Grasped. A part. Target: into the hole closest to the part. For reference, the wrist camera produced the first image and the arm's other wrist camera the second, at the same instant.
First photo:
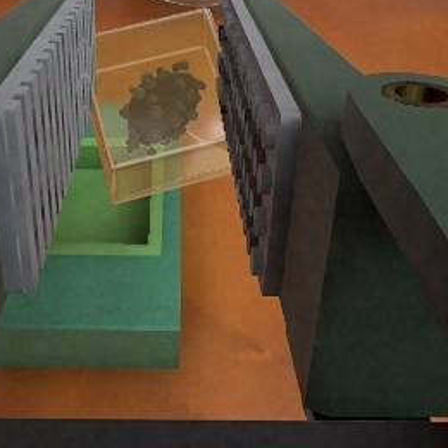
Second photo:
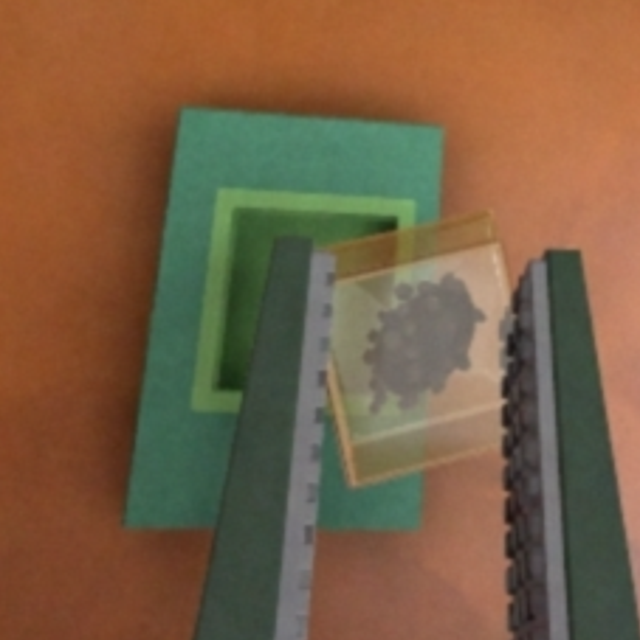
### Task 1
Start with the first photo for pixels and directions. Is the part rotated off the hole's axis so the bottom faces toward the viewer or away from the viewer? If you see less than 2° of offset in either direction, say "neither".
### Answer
Away
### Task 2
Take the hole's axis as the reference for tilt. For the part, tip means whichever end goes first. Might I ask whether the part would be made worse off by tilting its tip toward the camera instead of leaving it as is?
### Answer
No
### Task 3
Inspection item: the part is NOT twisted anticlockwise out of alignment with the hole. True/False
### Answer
False
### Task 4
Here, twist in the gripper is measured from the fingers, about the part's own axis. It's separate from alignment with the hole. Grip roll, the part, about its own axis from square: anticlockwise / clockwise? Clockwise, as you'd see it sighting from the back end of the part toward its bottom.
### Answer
Anticlockwise
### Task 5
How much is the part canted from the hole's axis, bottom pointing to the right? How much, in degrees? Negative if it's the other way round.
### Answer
+2
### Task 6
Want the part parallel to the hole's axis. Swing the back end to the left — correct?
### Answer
No
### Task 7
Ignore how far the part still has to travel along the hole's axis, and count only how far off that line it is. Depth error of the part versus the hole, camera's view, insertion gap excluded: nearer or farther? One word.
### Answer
nearer
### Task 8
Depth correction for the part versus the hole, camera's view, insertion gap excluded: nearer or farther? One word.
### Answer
farther
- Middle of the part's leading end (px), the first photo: (162, 121)
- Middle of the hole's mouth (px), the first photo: (91, 191)
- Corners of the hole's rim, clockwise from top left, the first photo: (41, 144), (153, 146), (148, 244), (20, 242)
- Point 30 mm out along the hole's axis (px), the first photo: (79, 100)
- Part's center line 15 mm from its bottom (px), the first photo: (162, 85)
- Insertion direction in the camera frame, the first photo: [-0.01, 0.68, 0.74]
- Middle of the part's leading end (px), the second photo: (419, 326)
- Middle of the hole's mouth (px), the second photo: (308, 300)
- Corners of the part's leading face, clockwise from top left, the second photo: (302, 251), (492, 206), (531, 397), (347, 446)
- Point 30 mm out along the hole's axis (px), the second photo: (301, 292)
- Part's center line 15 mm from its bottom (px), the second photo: (426, 363)
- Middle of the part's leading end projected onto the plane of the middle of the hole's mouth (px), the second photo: (407, 328)
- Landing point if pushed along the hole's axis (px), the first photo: (162, 205)
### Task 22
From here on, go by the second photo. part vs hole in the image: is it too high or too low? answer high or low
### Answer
low
